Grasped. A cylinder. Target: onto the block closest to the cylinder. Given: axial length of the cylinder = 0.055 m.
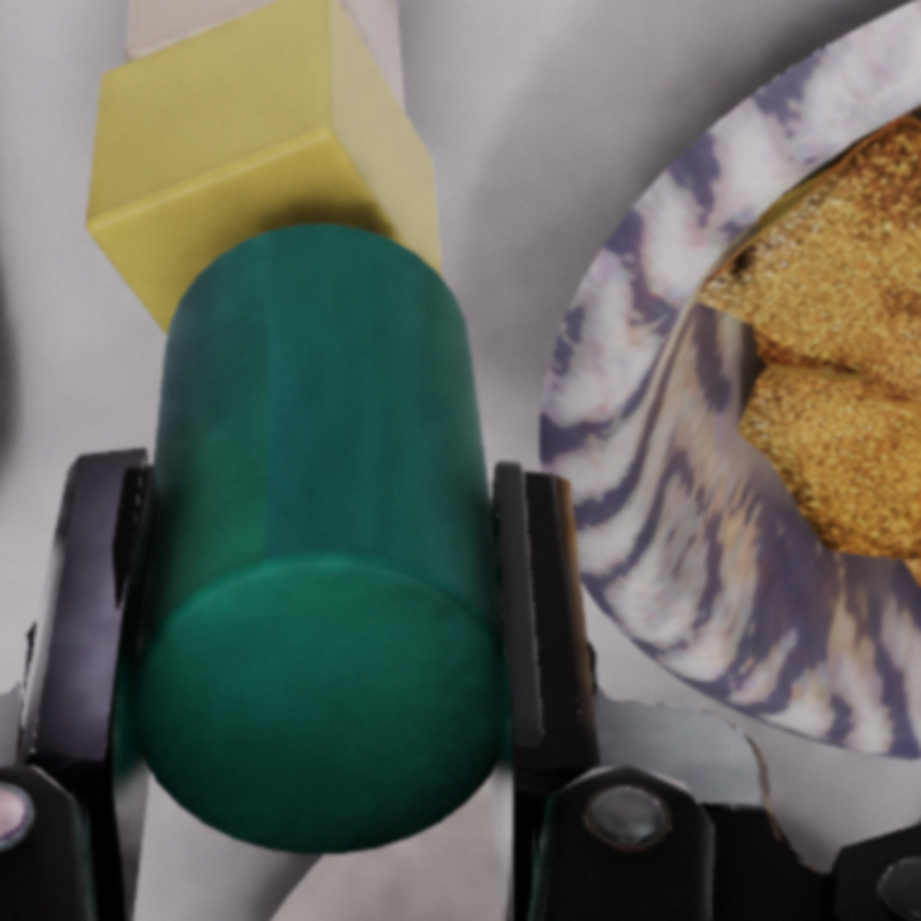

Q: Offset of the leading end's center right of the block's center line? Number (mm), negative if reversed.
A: 5
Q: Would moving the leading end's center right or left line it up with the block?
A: left
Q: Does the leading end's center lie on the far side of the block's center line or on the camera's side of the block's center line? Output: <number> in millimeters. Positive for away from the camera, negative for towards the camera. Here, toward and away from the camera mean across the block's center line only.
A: -5
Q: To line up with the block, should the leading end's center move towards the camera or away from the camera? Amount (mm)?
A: away, 5 mm
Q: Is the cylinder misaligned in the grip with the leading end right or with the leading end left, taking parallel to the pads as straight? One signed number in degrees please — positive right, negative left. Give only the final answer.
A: -1
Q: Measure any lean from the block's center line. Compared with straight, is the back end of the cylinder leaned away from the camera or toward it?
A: Toward the camera
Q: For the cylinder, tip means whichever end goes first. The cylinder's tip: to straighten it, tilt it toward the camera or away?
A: Toward, by 14°.
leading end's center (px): [317, 355]
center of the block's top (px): [268, 274]
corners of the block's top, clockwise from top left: [80, 224], [332, 130], [449, 323], [211, 403]
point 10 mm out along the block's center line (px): [265, 338]
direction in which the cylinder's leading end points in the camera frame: [0.00, -0.49, 0.87]
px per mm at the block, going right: 9.3
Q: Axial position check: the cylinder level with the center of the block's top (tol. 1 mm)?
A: no
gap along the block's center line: 17 mm
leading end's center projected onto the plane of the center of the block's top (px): [320, 244]
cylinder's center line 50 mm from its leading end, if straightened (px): [307, 767]
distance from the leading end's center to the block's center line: 7 mm
